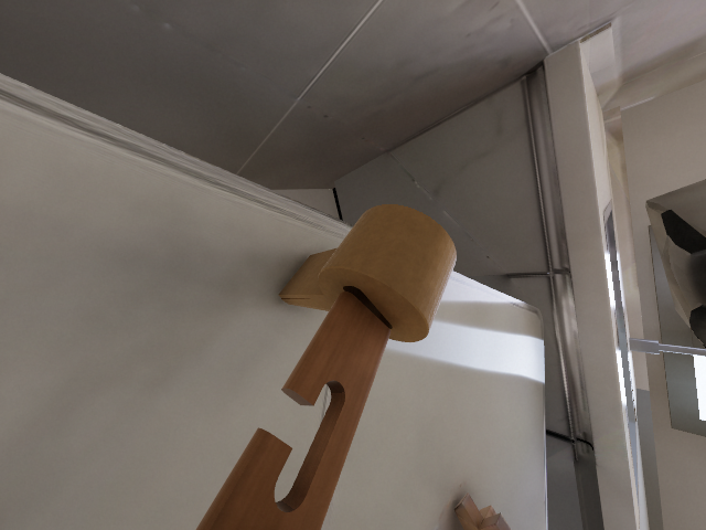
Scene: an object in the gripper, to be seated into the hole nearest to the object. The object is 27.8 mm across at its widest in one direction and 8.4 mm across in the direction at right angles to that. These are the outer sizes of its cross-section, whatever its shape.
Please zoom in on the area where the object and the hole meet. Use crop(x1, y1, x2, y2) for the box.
crop(80, 110, 500, 530)
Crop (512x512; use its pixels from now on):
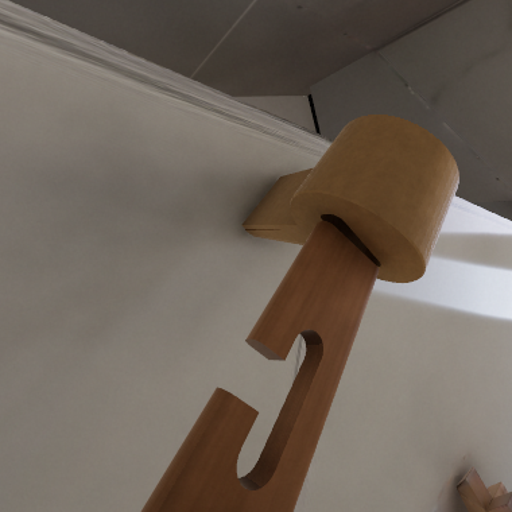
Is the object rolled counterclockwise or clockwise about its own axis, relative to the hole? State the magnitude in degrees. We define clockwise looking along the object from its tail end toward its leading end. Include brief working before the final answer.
Across its leading end, its midline runs from (319, 222) to (374, 274)
Matched to the hole, that would run from (325, 219) to (367, 275)
So it's rolled about 14° counterclockwise
Answer: Counterclockwise, 14°
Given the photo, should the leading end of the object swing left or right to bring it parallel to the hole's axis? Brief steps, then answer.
Leading end at (347, 248)
50 mm back along its center line: (270, 412)
If it were straight, that would be at (260, 406)
The difference has a component of 11.3 px right
At about 4.13 px/mm, that's 11.3 / 4.13 = 2.7 mm
Its tail end leans asin(2.7 / 50) = 3° that way, so its leading end points left
Answer: Right
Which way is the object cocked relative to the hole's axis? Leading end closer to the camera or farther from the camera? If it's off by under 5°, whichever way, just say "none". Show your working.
If it were straight, the object would be seen about 69° from end-on
It's seen about 56° from end-on
Its tail end leans 69 - 56 = 13° closer to the camera, so its leading end points farther from the camera
Answer: Farther
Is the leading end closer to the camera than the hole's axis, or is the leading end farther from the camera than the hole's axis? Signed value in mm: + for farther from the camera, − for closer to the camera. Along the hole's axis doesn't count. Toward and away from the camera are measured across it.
-1.7
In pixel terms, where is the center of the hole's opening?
(351, 241)
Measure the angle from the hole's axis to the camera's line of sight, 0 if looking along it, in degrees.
67°
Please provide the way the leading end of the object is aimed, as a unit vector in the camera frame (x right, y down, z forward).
[0.39, -0.62, 0.68]
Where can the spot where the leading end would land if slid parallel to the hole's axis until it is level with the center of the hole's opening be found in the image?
(352, 240)
